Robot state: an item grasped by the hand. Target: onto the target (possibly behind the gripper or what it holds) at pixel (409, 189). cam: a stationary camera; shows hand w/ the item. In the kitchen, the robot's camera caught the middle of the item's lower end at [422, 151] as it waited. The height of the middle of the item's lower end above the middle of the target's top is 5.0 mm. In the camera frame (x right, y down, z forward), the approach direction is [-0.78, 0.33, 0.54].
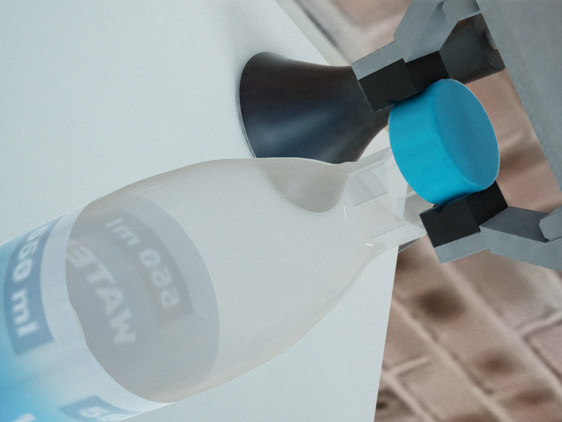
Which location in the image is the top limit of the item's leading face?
[399, 98]
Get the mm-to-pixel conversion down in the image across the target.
3.7
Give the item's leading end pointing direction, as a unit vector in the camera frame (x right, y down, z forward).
[-0.73, 0.31, 0.60]
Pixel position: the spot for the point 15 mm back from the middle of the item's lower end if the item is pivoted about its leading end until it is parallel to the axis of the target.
[470, 131]
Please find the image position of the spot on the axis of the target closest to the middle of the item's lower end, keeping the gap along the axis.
[425, 183]
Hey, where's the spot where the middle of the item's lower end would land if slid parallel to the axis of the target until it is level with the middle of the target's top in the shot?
[406, 158]
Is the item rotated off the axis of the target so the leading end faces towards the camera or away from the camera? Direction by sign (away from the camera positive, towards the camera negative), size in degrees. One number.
5
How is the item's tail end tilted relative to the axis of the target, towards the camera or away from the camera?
towards
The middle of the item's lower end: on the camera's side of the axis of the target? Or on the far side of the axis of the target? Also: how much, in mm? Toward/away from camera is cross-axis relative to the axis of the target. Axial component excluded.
far side, 5.4 mm
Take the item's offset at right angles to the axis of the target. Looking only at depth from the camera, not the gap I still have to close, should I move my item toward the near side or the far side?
Toward the near side.
